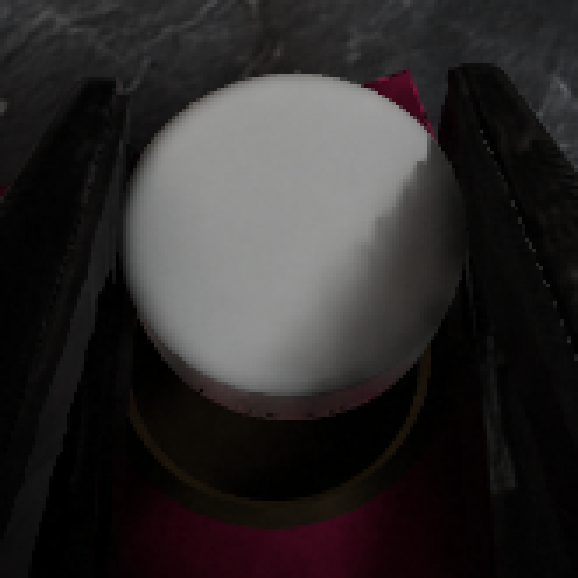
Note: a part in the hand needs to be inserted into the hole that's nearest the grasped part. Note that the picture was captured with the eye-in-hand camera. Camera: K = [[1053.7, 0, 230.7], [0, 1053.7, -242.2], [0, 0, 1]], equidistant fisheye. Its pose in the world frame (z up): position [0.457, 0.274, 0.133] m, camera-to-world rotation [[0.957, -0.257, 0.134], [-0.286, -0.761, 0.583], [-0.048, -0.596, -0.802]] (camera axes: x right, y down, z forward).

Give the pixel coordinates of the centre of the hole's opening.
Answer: [273, 357]

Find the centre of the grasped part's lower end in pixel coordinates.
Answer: [291, 271]

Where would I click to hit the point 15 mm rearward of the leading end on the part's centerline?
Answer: [292, 227]

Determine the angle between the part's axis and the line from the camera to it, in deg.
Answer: 14 deg

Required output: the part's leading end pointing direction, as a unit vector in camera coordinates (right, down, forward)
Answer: [0.04, 0.67, 0.74]

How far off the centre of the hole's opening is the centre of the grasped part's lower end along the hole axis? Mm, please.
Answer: Unclear from nearly end-on: about 5 to 17 mm. A side view would settle it.

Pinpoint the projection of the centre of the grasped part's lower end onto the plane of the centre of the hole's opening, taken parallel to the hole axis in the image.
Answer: [291, 282]

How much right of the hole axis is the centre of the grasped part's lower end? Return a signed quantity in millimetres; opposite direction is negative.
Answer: +2

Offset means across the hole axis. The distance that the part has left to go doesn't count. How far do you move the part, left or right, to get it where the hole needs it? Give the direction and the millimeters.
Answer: 2 mm left

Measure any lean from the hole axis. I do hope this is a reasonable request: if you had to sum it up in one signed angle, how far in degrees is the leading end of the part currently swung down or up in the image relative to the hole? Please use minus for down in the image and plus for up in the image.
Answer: -6°

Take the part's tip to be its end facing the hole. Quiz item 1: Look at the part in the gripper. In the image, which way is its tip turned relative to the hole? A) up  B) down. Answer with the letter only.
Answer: B

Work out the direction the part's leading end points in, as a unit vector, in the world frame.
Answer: [-0.03, -0.09, -1.00]

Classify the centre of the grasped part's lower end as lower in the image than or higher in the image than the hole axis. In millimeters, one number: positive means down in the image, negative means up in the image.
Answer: -8

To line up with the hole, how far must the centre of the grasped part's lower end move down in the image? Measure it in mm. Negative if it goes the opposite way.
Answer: +8

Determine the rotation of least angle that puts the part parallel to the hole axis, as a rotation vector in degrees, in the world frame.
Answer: [5, -2, 0]

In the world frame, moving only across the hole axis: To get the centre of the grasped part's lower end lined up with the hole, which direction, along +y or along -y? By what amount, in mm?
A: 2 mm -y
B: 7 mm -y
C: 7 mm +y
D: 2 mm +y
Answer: B
